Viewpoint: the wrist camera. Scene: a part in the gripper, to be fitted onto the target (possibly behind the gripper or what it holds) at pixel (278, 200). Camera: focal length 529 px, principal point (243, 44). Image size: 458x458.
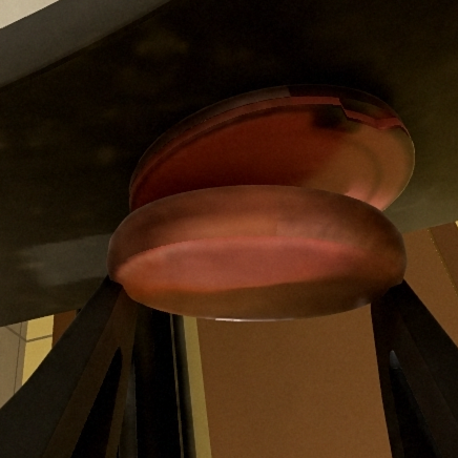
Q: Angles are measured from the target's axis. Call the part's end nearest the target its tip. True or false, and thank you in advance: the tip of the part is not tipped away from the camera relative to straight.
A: True

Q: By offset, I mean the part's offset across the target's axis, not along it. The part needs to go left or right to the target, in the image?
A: Right

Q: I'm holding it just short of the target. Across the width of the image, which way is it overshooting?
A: To the left.

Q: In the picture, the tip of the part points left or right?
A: right

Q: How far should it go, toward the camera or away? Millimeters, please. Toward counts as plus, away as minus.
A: -5 mm

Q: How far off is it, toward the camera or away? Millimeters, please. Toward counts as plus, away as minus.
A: +5 mm
